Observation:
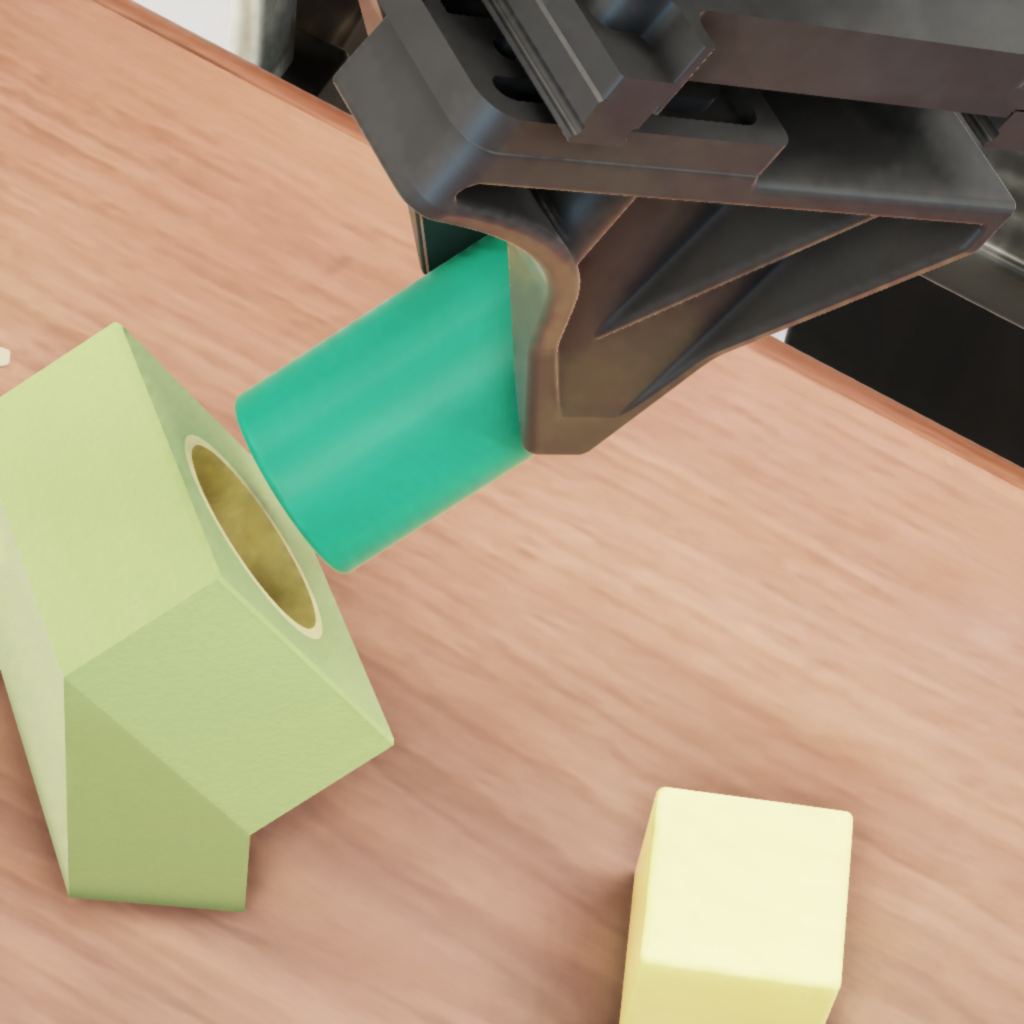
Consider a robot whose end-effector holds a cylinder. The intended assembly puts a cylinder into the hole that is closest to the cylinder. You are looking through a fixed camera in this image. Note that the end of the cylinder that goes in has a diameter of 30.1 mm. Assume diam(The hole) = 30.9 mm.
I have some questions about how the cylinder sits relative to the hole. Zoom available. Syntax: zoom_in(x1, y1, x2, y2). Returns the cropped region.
zoom_in(40, 250, 590, 800)
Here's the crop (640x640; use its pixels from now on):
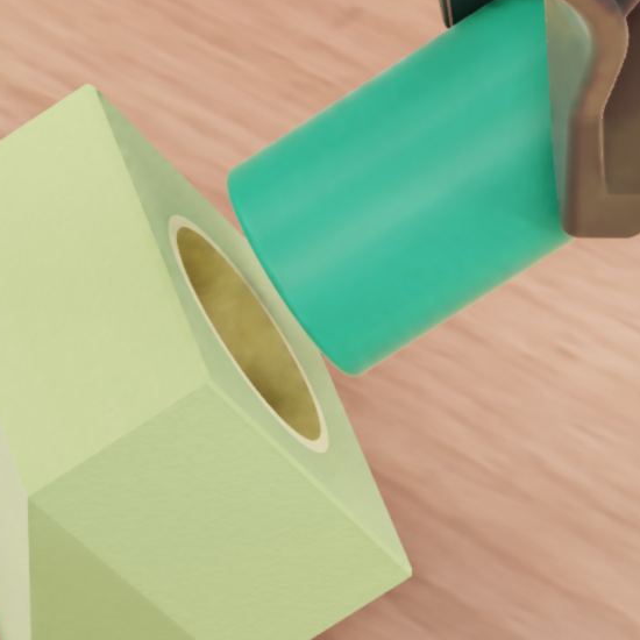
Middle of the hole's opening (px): (249, 333)
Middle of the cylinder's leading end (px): (290, 275)
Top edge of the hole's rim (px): (180, 226)
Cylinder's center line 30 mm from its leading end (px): (497, 147)
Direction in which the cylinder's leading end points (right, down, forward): [-0.85, 0.52, 0.12]
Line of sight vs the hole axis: 78°
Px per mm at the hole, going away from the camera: 1.7
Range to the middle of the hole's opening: 51.6 cm
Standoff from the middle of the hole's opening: 7.7 mm
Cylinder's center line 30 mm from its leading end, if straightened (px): (494, 144)
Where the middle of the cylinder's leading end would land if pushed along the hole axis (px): (237, 309)
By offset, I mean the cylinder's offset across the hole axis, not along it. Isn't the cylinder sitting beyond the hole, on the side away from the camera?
Yes
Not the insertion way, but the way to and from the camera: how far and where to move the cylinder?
2.0 mm closer to the camera
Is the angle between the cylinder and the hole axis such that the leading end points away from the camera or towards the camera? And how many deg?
Towards, 1°
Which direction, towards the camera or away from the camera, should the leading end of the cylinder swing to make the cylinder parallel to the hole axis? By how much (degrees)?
Away, 1°
